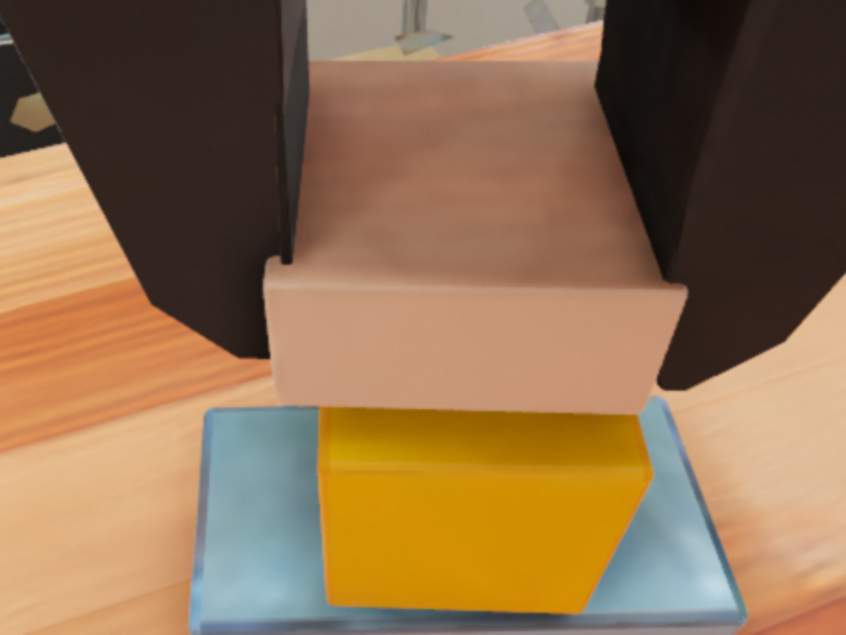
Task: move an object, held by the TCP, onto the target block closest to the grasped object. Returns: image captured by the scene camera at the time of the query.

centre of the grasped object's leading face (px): (445,278)
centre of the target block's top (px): (468,331)
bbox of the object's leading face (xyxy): [274, 175, 645, 418]
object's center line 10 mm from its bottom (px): (453,197)
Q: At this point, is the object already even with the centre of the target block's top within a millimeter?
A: no
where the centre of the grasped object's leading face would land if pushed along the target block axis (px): (441,312)
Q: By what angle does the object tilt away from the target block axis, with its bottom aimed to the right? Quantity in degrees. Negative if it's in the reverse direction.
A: +1
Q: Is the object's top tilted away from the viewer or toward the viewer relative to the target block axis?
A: away
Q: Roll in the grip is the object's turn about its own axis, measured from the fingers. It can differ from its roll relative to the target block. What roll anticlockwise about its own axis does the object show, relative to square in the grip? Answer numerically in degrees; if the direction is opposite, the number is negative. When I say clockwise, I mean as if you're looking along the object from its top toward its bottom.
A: 0
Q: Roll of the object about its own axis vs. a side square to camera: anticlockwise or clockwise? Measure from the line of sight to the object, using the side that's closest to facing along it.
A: anticlockwise
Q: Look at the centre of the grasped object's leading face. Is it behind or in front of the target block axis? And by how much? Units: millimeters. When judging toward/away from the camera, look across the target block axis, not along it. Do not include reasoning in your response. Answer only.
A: 1.7 mm behind
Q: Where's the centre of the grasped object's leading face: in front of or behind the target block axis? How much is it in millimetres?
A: 1.7 mm behind
